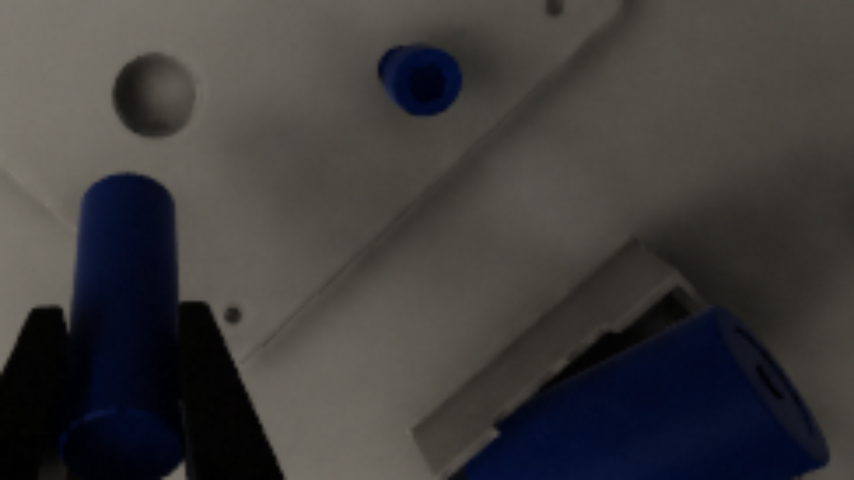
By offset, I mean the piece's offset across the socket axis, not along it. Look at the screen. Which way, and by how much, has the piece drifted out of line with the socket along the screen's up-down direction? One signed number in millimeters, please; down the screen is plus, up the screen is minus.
+12.4 mm

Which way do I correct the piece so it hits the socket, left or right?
right

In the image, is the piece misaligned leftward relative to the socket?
Yes

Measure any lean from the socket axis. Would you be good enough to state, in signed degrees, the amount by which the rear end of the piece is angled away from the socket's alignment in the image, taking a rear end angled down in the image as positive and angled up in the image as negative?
+21°
